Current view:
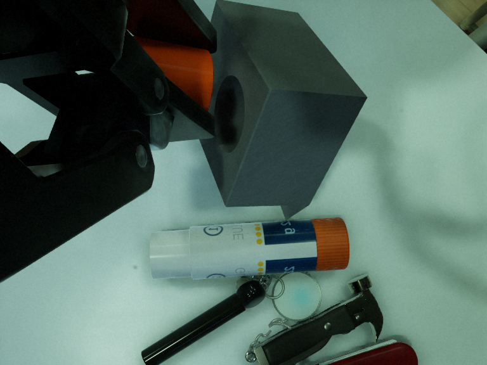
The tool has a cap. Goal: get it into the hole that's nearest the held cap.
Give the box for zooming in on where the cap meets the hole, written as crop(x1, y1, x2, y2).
crop(100, 0, 340, 240)
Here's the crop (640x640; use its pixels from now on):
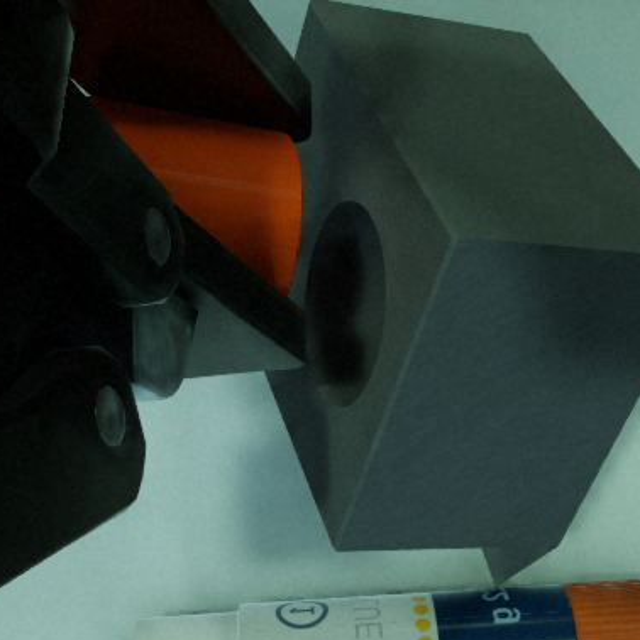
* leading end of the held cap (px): x=266, y=241
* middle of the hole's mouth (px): x=342, y=305
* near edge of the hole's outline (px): x=385, y=310
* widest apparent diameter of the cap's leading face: 216 px
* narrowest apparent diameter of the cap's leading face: 62 px
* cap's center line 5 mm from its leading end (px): x=228, y=234
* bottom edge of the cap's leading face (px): x=253, y=347
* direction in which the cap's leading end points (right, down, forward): [0.92, 0.08, 0.39]
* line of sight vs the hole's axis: 67.0°
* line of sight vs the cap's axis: 73.2°
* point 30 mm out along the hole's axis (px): x=124, y=291
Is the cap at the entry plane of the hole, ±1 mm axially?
no
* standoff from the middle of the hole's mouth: 13.5 mm
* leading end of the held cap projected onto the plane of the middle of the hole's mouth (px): x=363, y=248
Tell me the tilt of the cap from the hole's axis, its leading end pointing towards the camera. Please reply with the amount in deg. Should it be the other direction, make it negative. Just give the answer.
2.5
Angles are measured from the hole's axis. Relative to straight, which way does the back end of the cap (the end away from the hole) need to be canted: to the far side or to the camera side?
Camera side
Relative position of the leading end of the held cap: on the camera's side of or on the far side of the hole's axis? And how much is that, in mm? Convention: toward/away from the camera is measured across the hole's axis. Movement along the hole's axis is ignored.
5.9 mm to the camera's side
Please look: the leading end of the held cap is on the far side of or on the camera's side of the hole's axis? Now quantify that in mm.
5.9 mm to the camera's side
